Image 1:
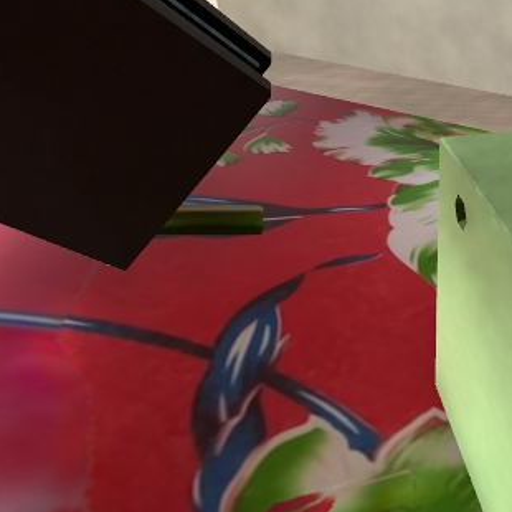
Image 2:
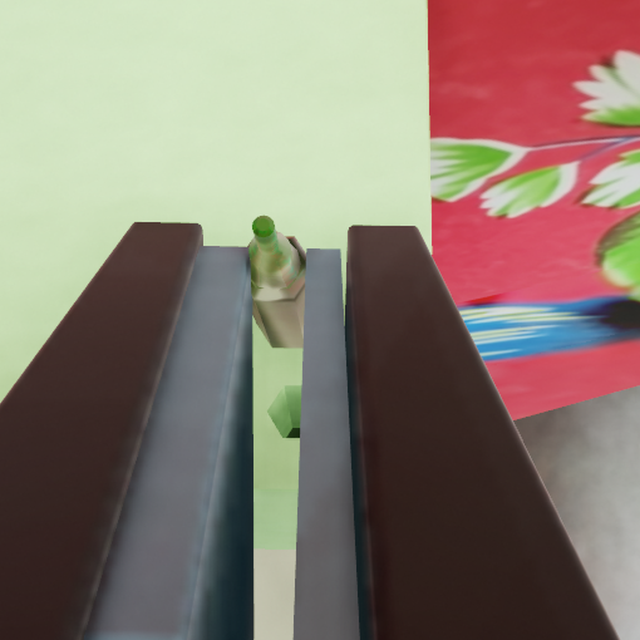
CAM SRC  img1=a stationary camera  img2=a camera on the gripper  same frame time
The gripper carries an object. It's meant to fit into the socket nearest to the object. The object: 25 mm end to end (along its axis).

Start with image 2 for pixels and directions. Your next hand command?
Tilt the object's back end 9° away from the camera, pivoting on its leading end. Shift the object 2.7 mm away from the camera. Then push it straight in.
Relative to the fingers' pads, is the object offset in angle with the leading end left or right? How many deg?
2° right
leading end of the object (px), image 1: (262,220)
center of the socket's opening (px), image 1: (460,212)
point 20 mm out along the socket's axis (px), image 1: (337,228)
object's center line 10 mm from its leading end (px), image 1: (185,219)
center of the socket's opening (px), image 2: (299,411)
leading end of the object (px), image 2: (289,324)
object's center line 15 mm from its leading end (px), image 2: (275,273)
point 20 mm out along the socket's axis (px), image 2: (287,340)
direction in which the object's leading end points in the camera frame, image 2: [0.04, 0.17, 0.98]
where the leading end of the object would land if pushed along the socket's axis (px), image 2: (308,437)
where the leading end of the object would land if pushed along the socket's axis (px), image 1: (459,196)
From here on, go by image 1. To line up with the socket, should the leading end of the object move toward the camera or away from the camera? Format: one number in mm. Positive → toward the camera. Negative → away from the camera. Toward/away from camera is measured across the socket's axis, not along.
-0.6
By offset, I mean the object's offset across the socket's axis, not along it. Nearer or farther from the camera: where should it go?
farther
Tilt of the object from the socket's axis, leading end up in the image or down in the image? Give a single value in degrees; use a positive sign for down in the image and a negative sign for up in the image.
8
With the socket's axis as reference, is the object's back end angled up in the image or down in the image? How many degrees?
8° up
